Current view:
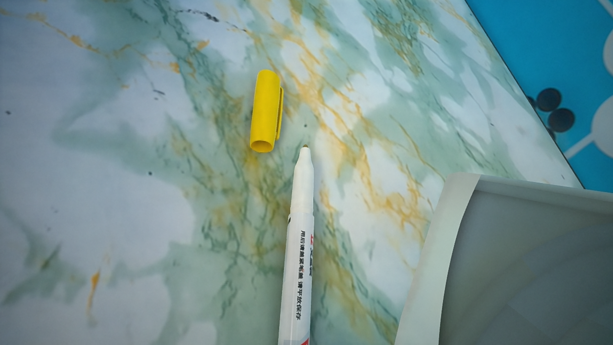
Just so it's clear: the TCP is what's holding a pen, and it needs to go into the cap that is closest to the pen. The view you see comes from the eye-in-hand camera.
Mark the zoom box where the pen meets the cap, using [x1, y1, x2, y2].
[250, 100, 420, 270]
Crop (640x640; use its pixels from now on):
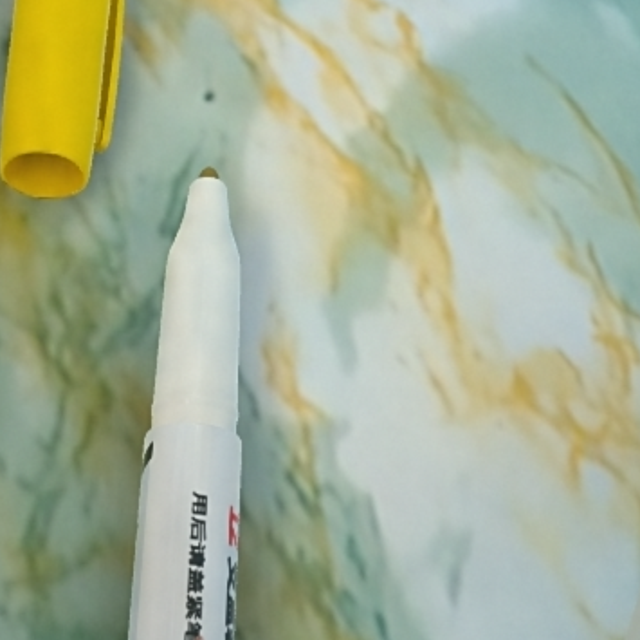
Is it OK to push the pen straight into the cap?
No. Swing the pen's tail end 2.6 degrees toward the camera, pivoting on its leading end. Move the pen 19.1 mm left and 7.6 mm away from the camera. Then push it straight in.
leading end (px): x=209, y=167
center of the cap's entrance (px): x=44, y=175
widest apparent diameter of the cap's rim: 79 px
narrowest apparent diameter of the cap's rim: 43 px
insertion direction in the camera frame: [0.03, -0.87, 0.50]
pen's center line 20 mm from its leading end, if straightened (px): x=204, y=323
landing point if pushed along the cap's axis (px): x=210, y=151
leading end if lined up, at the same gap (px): x=42, y=191
